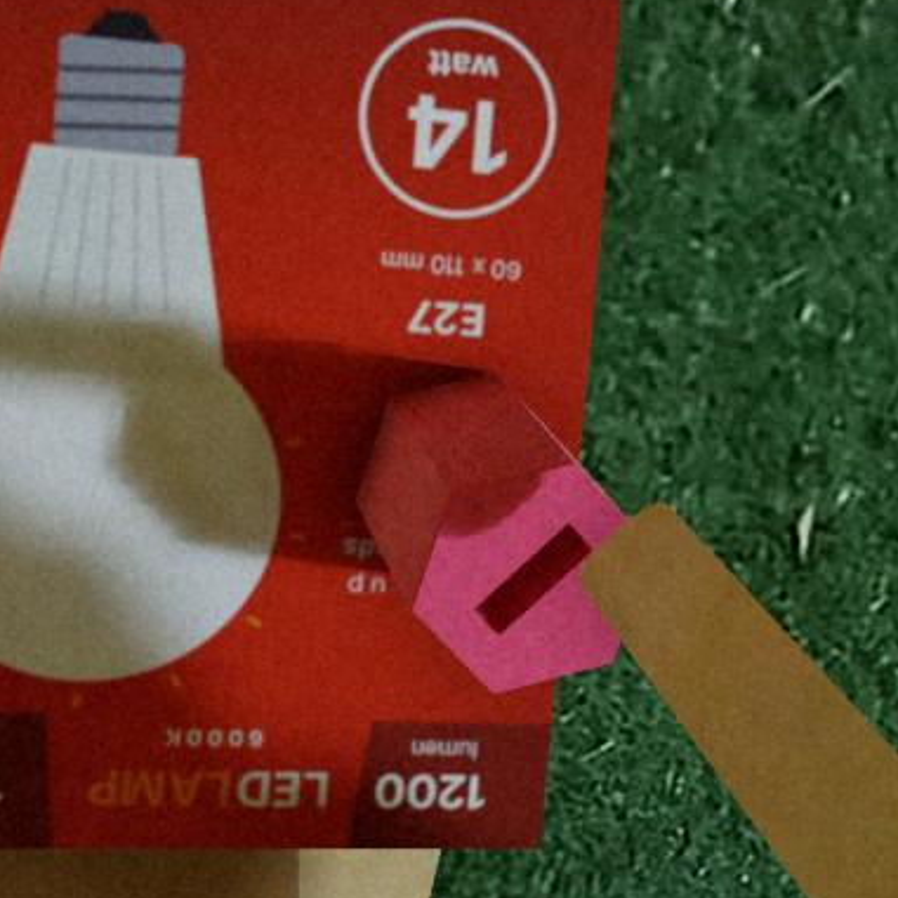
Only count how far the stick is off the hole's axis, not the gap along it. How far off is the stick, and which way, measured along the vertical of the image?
6.3 mm toward the top
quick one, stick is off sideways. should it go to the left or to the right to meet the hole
to the left
